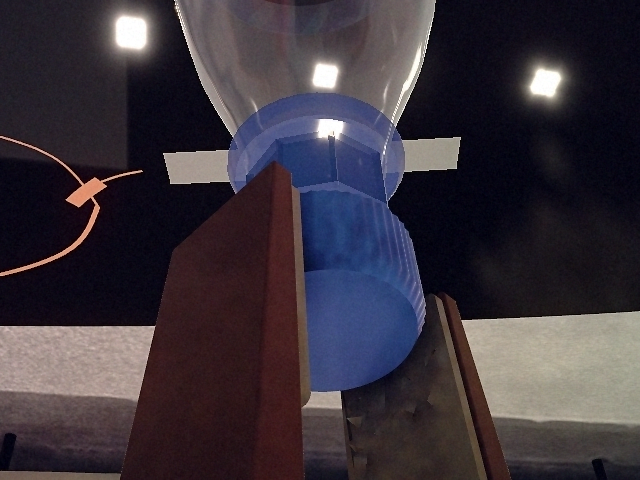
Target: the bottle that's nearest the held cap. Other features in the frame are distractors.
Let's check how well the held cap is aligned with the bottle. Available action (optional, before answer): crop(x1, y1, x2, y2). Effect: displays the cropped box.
crop(220, 100, 490, 370)
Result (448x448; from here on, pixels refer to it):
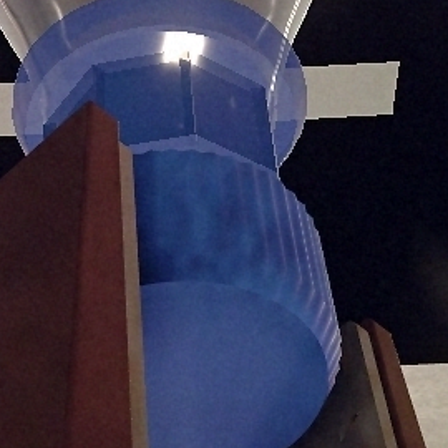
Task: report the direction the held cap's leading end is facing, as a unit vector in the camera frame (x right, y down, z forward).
[-0.05, -0.65, 0.76]
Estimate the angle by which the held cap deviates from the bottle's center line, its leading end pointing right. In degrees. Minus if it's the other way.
0
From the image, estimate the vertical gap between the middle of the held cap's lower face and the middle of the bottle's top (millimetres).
4 mm
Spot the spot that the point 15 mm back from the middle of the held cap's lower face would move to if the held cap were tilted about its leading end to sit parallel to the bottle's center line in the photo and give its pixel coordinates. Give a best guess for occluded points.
(177,396)
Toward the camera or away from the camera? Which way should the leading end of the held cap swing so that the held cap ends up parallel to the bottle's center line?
toward
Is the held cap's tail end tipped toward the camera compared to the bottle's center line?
yes
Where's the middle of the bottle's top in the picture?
(167,224)
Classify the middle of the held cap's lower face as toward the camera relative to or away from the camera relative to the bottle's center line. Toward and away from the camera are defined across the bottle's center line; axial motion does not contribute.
away
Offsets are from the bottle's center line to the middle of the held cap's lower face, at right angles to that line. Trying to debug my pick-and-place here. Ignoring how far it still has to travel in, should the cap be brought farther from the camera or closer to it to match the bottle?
Closer
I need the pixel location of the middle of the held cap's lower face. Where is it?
(169,270)
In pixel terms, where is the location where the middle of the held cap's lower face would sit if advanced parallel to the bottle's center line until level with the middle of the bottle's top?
(168,243)
